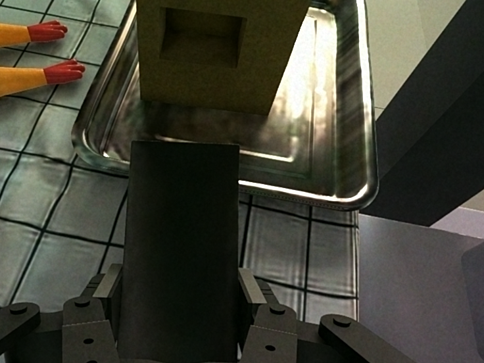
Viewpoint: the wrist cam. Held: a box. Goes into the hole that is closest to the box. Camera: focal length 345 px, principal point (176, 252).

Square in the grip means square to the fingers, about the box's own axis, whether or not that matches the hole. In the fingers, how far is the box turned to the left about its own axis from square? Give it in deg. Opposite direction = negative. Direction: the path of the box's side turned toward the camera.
0
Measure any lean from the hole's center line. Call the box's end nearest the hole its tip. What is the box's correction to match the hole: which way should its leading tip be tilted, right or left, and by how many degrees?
Right, 5 degrees
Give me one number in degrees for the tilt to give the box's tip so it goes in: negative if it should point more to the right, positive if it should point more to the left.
-5°
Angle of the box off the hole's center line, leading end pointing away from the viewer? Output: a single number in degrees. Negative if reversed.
-12
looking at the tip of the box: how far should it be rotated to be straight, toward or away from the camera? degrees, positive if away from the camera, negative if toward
+12°
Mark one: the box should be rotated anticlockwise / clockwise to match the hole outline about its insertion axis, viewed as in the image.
clockwise
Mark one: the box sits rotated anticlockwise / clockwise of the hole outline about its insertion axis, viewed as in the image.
anticlockwise
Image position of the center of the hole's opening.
(200, 39)
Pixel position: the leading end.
(185, 157)
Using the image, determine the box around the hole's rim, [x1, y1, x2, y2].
[158, 6, 248, 68]
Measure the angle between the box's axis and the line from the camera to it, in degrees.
61
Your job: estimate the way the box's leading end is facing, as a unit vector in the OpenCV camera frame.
[0.04, -0.97, 0.24]
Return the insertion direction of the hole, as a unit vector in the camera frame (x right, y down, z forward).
[0.11, -0.89, 0.43]
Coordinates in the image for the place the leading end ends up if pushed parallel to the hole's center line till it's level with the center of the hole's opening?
(200, 40)
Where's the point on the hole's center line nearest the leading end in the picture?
(185, 157)
